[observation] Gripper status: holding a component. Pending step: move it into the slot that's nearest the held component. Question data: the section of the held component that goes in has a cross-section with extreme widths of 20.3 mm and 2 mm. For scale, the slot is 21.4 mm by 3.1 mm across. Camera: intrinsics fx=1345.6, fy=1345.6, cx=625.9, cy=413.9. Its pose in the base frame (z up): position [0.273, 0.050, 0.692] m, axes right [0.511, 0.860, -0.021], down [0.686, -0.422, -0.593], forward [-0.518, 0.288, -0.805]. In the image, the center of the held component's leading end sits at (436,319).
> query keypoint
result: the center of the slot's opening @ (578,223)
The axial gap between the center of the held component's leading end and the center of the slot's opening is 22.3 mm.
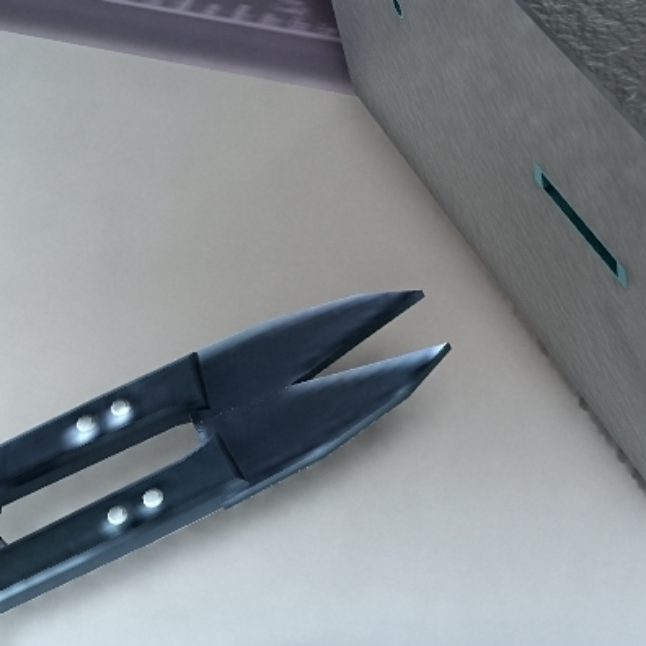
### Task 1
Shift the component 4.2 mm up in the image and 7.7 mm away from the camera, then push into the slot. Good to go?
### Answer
No. That move goes the wrong way. Tilt the component's tail end 10.3° toward the camera, pivoting on its leading end. Roll it 8.6° counterclockwise, as seen from its tail end. Shift the component 4.2 mm up in the image and 7.7 mm toward the camera. Then slide it straight in.
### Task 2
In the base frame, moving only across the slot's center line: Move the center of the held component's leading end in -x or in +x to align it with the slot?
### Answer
+x
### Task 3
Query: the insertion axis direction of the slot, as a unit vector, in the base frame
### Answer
[0.00, 1.00, 0.00]
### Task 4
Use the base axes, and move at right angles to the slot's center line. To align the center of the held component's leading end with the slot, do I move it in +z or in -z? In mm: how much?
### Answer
+z, 8.5 mm
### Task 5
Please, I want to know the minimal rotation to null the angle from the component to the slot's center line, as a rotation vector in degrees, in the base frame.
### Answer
[-9, 0, 5]
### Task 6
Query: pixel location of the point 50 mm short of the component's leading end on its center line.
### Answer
(104,479)
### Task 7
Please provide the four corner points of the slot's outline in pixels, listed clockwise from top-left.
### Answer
(540,171), (616,261), (617,277), (542,187)
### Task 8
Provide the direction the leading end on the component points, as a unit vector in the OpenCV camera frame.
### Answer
[0.89, -0.45, 0.11]
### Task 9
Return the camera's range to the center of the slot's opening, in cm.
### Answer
18.9 cm
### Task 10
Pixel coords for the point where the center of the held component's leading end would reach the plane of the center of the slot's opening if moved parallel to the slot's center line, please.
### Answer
(575,257)
